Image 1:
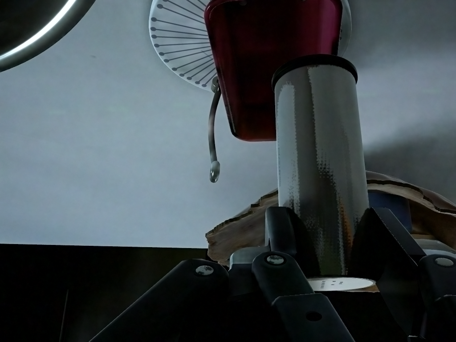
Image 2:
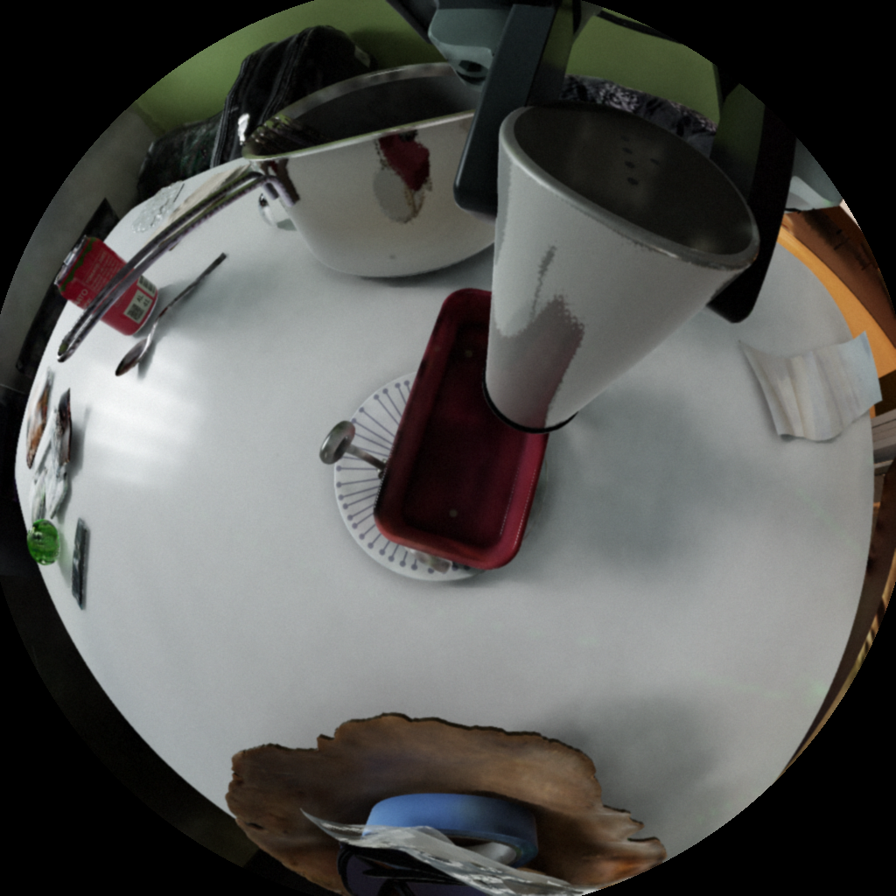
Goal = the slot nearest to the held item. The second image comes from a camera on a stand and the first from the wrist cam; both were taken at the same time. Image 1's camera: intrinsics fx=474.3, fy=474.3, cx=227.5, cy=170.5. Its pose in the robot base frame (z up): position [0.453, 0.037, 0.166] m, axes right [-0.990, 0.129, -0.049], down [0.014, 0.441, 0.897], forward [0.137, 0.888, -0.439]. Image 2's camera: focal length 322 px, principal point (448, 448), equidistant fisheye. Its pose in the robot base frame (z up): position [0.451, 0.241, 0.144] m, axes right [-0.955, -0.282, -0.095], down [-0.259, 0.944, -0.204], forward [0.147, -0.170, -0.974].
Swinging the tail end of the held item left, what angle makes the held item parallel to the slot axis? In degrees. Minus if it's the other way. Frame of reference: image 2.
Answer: +2
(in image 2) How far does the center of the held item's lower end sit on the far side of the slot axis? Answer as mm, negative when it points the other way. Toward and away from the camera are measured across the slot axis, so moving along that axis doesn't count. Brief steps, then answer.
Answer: Image 2: leading end at (533, 383), slot at (479, 409)
Image 1: leading end at (313, 78), slot at (276, 83)
Let g be the gap along the axis, d the offset away from image 2's camera, and s the offset to the right in image 2
s ≈ 15.8 mm
In image 2 it looks 8.8 mm out along the axis: 0.32 g + 0.92 d - 0.22 s = 8.8
In image 1 it looks -1.6 mm out along the axis: 0.8 g - 0.6 d - 0.04 s = -1.6
Solving: g = 7.0 mm, d = 10.9 mm
=> +10.9
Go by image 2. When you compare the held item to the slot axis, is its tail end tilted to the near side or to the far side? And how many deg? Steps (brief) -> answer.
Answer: If it were straight, the held item would be seen about 25° from end-on
It's seen about 21° from end-on
Its tail end leans 25 - 21 = 4° to the near side, so its leading end points to the far side
=> 4° to the near side
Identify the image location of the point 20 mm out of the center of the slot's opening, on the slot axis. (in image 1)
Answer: (276, 122)
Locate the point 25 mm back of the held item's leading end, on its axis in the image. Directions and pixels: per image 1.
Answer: (317, 133)
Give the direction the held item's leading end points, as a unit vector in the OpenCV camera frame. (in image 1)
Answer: [0.01, -0.93, 0.37]
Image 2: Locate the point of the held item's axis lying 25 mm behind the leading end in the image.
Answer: (550, 352)
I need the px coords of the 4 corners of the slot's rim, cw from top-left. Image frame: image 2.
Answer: (454, 288), (565, 313), (506, 569), (373, 528)
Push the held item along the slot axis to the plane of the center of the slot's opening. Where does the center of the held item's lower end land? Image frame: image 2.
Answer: (530, 390)
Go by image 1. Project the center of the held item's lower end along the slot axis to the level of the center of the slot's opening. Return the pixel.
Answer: (313, 64)
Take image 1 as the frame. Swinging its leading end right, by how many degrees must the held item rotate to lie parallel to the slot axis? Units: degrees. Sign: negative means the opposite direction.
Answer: +2
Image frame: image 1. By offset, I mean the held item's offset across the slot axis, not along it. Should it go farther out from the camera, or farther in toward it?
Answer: Farther out from the camera, 11.3 mm.
